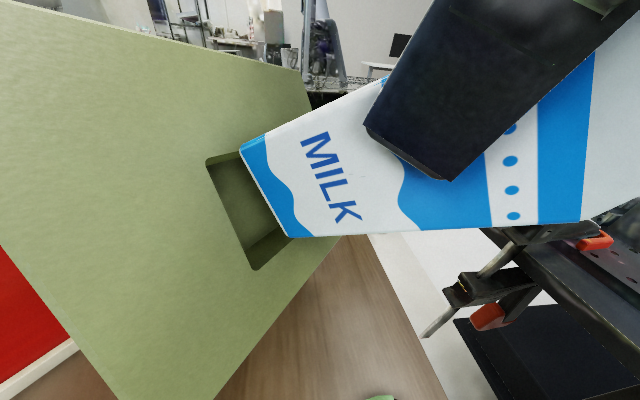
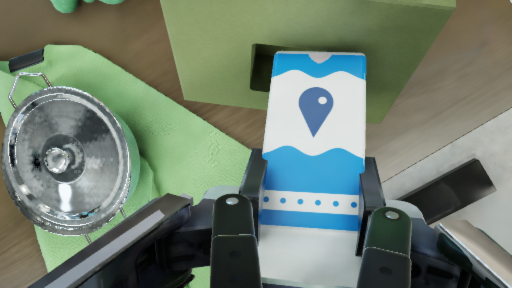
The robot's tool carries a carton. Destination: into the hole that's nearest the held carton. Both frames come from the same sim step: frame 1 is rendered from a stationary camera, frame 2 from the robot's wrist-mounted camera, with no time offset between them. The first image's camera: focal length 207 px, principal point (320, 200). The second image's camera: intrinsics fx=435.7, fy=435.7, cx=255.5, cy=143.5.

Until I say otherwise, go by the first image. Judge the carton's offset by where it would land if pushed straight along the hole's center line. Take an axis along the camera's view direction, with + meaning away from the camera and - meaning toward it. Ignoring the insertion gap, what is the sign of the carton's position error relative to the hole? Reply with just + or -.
+
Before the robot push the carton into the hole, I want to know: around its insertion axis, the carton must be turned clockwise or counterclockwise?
Clockwise
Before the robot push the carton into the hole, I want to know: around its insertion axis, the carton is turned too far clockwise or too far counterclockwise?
Too far counterclockwise
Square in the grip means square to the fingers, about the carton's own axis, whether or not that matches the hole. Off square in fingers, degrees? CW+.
-4°
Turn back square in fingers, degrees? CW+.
+4°
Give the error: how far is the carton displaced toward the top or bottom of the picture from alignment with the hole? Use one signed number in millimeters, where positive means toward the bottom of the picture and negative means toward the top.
-6.8 mm
